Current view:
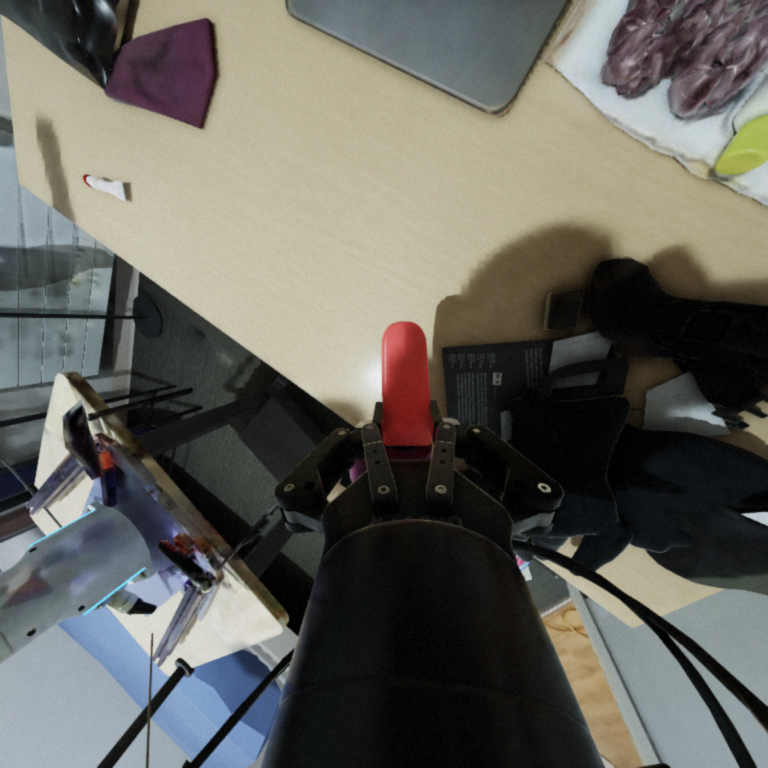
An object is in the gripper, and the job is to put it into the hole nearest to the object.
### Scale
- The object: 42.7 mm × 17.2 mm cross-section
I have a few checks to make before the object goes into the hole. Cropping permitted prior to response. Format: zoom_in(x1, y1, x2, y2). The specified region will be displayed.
zoom_in(280, 270, 520, 510)
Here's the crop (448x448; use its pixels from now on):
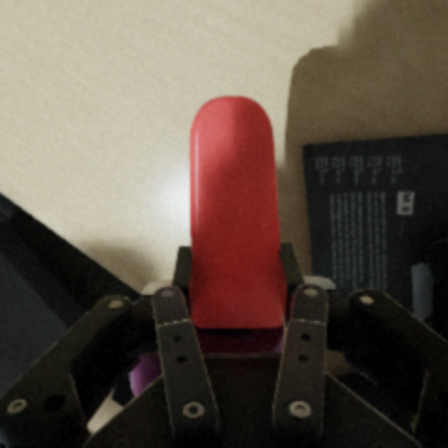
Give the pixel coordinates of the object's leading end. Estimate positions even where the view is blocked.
(237, 318)
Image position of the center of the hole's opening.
(205, 320)
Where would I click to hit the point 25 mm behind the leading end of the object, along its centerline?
(236, 272)
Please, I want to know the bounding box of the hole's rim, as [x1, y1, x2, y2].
[157, 306, 253, 337]
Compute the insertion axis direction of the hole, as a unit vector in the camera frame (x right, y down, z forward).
[0.03, 0.97, 0.25]
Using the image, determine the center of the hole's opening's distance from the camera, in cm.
21.7 cm
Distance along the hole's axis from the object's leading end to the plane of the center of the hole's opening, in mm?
3 mm
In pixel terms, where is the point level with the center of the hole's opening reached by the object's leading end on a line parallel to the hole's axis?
(237, 324)
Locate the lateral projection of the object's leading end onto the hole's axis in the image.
(204, 314)
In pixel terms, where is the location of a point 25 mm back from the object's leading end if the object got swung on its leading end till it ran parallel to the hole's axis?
(237, 271)
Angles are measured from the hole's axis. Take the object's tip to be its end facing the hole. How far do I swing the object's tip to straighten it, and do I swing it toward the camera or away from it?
4°, toward the camera
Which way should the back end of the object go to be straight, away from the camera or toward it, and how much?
Away from the camera, 4 degrees.
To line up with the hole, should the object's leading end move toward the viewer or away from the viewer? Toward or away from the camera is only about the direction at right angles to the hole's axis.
away
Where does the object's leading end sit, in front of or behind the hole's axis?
in front
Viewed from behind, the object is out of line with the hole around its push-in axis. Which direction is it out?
Counterclockwise
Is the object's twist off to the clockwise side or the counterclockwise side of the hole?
counterclockwise
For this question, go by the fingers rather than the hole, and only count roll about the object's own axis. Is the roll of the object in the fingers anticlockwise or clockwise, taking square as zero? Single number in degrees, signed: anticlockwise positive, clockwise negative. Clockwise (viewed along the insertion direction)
-1
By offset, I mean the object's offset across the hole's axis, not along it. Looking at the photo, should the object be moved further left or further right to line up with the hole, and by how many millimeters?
Further left, 16 mm
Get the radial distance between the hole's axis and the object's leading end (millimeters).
17
